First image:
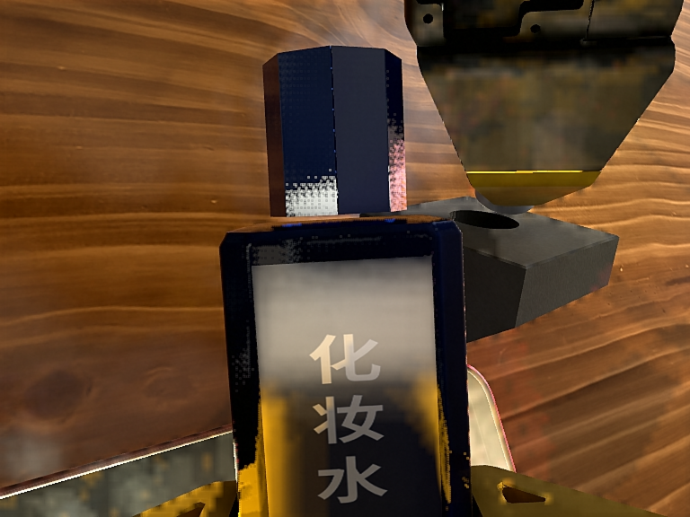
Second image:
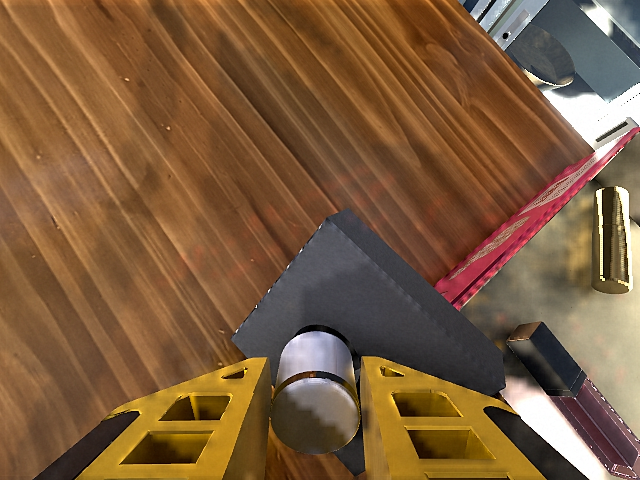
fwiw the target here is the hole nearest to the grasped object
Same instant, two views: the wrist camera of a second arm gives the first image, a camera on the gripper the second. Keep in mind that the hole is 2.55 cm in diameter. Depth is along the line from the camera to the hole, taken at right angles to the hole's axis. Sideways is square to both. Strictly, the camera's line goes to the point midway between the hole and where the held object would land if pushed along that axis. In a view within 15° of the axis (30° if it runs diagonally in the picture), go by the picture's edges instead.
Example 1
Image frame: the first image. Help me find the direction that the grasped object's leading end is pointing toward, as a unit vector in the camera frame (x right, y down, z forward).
[-0.02, 0.73, 0.68]

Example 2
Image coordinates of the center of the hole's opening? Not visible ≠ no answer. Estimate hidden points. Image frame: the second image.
(323, 359)

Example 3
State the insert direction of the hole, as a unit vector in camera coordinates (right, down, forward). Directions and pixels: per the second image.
[0.42, -0.23, 0.88]

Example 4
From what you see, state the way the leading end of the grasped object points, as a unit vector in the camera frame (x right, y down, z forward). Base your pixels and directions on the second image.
[0.00, -0.28, 0.96]

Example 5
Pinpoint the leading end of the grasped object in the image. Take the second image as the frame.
(316, 361)

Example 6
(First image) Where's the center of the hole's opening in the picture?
(483, 219)

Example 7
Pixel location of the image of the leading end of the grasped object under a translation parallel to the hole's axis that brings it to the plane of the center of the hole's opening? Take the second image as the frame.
(328, 345)

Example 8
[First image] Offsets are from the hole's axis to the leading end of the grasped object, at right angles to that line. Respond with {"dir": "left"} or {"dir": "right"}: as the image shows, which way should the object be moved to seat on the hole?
{"dir": "left"}

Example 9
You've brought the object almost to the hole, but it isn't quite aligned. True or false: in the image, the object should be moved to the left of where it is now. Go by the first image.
True

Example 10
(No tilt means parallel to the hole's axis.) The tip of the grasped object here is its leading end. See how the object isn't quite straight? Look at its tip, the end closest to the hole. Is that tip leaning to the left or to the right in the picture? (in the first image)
Left

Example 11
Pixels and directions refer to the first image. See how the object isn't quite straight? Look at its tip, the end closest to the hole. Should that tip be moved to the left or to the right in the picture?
Right

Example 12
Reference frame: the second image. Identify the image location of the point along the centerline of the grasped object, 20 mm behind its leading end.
(315, 413)

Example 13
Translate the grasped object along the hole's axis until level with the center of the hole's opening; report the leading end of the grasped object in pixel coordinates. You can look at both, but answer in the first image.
(500, 222)

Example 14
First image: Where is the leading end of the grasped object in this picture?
(504, 196)

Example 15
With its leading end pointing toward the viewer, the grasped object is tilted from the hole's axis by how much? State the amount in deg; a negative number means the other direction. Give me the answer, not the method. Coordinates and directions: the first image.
-25

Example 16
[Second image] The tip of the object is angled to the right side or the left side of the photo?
It is angled to the left side.

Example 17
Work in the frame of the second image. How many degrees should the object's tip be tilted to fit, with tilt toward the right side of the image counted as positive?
22°
